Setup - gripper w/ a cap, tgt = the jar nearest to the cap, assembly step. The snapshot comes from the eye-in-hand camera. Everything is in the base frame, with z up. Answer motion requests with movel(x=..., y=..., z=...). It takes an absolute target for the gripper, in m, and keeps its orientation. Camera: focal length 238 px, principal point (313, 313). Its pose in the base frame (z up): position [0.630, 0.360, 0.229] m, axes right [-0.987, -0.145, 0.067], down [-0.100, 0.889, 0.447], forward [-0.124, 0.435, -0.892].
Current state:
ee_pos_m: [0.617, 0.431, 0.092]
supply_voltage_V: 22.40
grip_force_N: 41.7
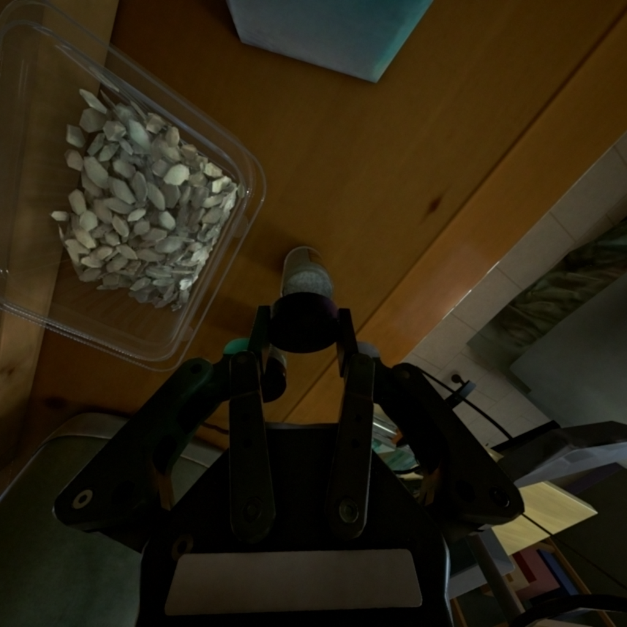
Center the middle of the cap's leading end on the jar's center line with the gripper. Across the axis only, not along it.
movel(x=0.613, y=0.430, z=0.092)
